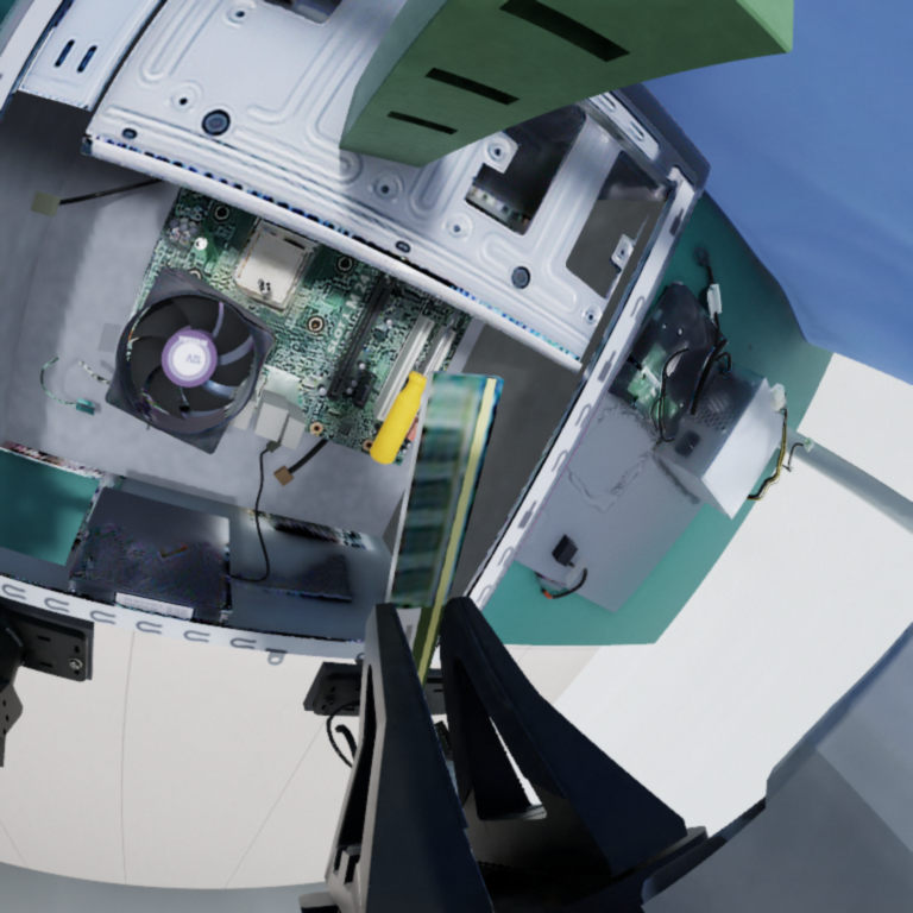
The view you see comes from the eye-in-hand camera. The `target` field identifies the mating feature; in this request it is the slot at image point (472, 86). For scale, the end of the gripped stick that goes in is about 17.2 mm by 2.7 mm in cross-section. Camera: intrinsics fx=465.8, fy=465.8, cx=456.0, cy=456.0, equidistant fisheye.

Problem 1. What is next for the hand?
Turn the gripped stick 4° counterclockwise, as seen from its tail end. Move the gripped stick 13.8 mm left and 8.2 mm to the far side. Then guide it straight in.

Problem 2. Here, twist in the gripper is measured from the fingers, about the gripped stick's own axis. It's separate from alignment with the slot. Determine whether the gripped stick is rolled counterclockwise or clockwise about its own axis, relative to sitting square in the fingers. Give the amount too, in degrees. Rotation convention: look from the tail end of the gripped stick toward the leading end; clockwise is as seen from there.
6° clockwise

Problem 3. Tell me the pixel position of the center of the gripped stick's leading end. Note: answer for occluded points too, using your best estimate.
(467, 374)

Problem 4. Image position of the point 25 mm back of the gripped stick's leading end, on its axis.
(444, 480)

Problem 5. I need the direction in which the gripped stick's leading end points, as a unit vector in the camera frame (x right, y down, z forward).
[0.20, -0.91, -0.36]

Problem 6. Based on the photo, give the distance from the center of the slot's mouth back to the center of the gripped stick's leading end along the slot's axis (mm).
64.9

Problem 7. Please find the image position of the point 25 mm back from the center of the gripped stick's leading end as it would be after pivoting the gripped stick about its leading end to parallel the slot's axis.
(442, 479)

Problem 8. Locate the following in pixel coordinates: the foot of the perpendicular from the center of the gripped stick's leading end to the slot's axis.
(407, 354)

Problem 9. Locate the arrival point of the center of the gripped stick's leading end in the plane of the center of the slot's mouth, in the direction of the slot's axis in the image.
(538, 87)
